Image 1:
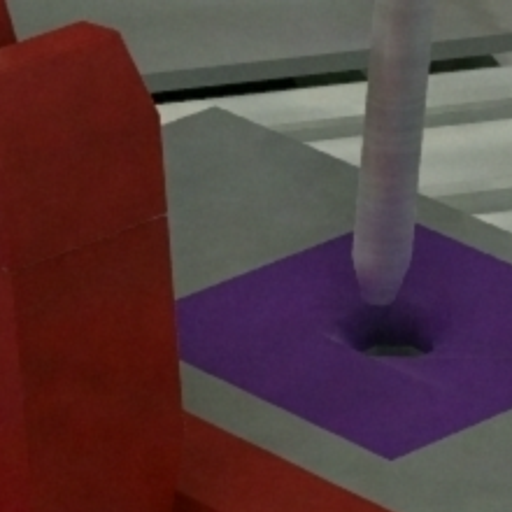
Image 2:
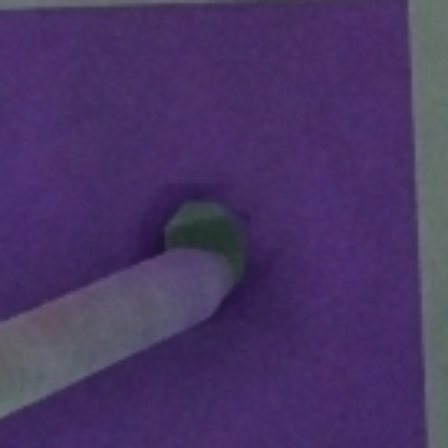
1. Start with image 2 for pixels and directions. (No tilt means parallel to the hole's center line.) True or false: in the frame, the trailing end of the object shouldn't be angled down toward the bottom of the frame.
True

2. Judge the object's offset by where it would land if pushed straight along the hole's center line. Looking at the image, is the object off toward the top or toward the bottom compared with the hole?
It's off toward the bottom of the image.

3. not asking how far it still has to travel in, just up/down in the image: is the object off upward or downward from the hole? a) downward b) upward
a

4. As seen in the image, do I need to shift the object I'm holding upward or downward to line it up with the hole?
upward

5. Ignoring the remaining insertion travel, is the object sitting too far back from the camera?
No.

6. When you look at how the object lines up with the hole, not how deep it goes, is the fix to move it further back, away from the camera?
Yes

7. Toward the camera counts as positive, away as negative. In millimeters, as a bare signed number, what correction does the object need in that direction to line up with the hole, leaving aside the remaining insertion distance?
-2.6
